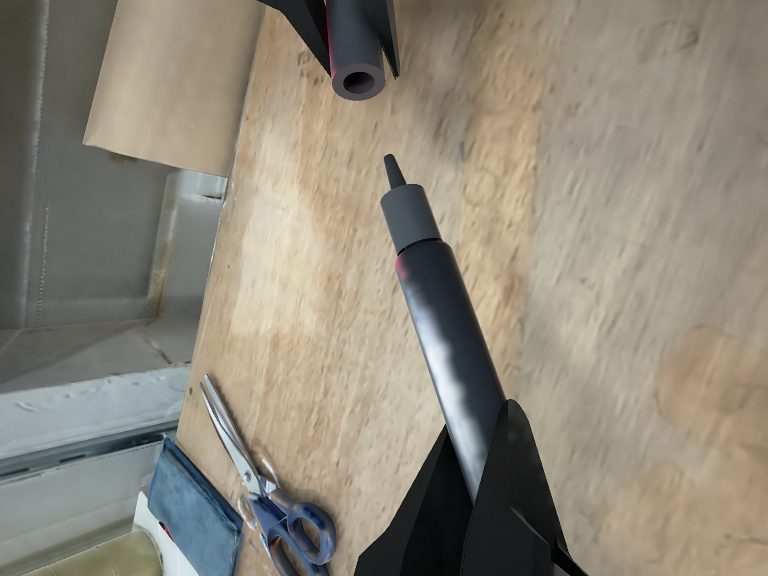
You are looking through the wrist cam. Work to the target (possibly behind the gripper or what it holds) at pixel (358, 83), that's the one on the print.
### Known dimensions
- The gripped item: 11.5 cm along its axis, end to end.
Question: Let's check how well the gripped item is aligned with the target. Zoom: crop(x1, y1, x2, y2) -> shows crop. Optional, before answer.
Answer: crop(210, 10, 550, 350)
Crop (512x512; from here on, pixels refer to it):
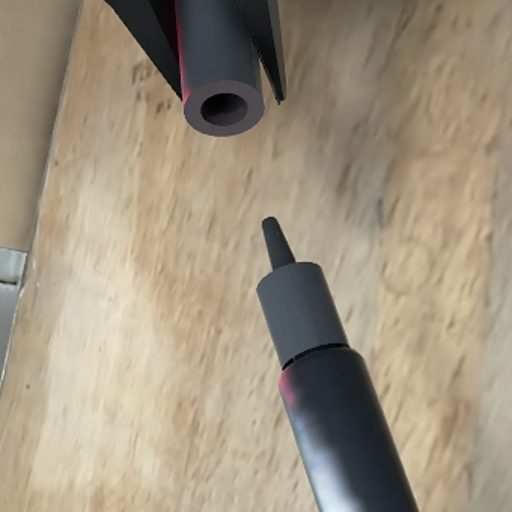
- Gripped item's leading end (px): (268,220)
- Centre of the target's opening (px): (224,109)
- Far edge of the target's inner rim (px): (226,126)
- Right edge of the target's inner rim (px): (248,107)
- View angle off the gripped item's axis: 58°
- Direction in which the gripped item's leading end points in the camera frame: [-0.28, -0.91, 0.31]
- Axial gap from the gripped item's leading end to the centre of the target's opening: 0.027 m
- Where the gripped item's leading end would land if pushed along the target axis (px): (254,93)
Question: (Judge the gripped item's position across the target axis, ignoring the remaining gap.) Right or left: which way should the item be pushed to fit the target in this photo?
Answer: It should be pushed to the left.
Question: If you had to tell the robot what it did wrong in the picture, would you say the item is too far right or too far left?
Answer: I'd say it's too far right.
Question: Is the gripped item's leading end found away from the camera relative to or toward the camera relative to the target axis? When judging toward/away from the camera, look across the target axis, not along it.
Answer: Toward
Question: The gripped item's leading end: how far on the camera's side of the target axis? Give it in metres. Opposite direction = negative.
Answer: 0.004
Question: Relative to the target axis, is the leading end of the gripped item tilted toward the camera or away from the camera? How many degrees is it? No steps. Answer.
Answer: Away, 1°
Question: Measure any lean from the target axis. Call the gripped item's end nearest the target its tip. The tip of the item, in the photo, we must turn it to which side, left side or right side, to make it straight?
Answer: right
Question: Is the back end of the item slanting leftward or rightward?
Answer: It slants rightward.
